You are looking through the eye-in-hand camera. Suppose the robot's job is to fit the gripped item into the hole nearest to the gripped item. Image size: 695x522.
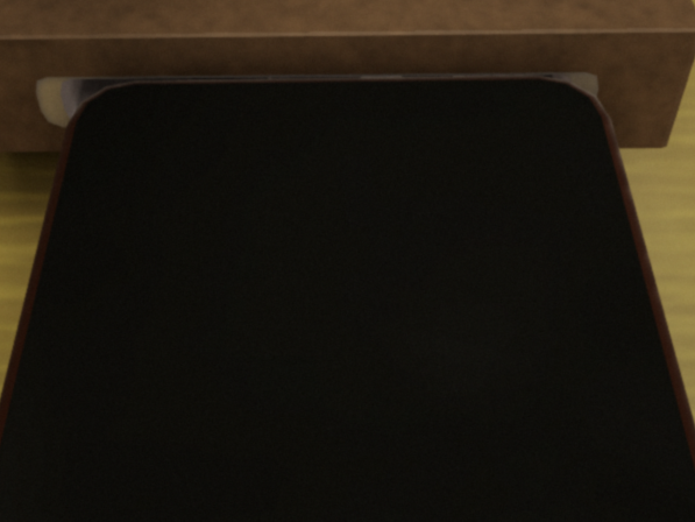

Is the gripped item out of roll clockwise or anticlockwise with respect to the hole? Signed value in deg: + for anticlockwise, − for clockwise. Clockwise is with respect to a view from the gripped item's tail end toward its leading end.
+1

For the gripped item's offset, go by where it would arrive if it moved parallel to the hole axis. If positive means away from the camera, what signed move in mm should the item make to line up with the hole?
+3.8 mm

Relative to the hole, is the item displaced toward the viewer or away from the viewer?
Toward the viewer

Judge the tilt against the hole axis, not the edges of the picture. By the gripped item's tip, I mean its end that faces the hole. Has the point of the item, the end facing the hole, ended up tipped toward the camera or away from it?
Toward the camera

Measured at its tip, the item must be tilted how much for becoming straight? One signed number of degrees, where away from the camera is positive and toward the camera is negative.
+3°

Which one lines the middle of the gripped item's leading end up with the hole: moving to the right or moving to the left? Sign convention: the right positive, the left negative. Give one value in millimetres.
-3.0

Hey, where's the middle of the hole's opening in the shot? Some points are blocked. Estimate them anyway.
(313, 100)

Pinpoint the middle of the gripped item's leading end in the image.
(334, 92)

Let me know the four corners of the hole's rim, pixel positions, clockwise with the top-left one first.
(56, 79), (576, 74), (565, 121), (68, 125)

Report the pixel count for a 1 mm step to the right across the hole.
6.8

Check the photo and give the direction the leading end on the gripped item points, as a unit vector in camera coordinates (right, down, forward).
[0.03, -0.71, 0.70]

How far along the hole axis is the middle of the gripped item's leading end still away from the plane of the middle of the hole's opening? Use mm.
2.3 mm

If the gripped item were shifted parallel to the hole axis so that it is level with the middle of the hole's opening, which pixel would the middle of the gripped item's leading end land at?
(334, 81)

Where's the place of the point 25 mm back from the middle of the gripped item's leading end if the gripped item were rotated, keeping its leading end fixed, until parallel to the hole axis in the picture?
(337, 229)

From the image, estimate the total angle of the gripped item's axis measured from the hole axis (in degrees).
3
